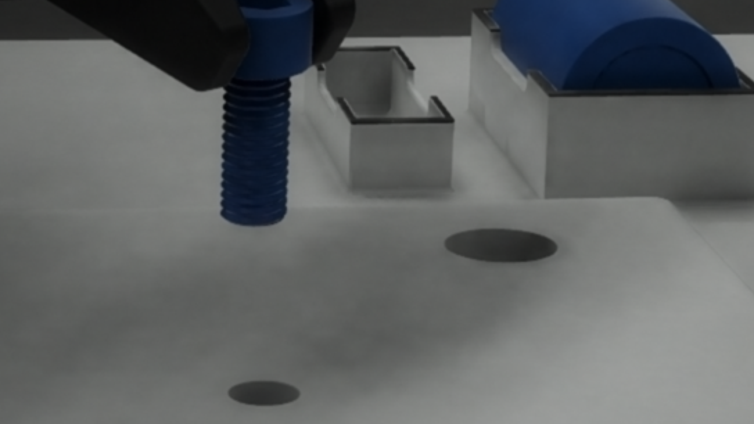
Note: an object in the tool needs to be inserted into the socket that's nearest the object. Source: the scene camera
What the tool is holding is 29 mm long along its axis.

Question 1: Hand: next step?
Tilt the object's back end 6° further from the camera, pivoting on its leading end. Move the object 2 mm to the right and 4 mm nearer to the camera. Then push it straight in.
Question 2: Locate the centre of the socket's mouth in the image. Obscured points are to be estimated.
(264, 392)
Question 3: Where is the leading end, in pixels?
(253, 215)
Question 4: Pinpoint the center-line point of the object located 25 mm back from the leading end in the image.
(259, 27)
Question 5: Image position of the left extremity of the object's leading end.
(219, 214)
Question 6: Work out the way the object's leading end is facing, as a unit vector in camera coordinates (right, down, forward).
[-0.06, 0.91, 0.40]
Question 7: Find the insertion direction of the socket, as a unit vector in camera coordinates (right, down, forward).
[-0.04, 0.95, 0.30]
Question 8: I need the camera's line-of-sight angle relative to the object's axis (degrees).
67°
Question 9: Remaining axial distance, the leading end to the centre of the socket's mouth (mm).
22 mm
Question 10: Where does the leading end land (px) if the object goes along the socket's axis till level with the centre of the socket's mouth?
(250, 381)
